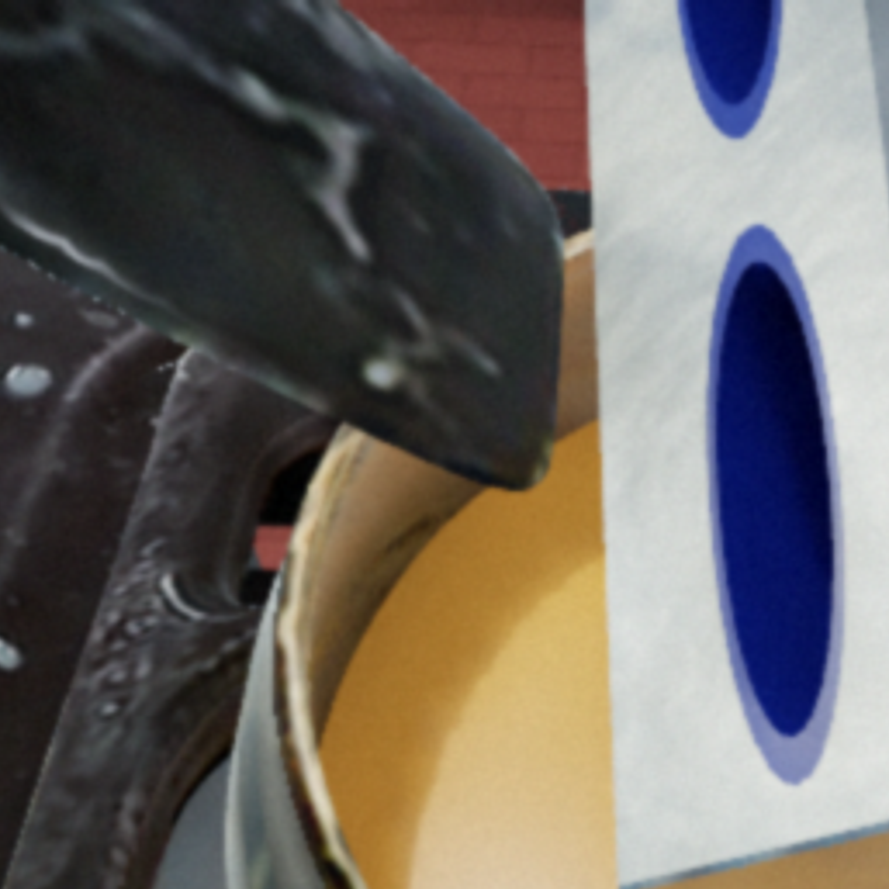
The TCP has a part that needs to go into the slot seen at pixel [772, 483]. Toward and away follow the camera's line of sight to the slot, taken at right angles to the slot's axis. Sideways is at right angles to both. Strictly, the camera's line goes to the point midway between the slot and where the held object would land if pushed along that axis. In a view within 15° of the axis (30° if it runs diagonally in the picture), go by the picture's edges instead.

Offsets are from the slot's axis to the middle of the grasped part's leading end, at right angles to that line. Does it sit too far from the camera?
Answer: Yes.
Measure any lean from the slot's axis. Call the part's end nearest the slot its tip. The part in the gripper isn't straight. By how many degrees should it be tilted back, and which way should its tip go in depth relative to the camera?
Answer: 8.8°, tip away from the camera
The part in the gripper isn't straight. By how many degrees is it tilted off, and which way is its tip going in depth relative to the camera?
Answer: 8.8°, tip toward the camera
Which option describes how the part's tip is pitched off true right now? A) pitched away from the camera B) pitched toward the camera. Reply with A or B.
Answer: B
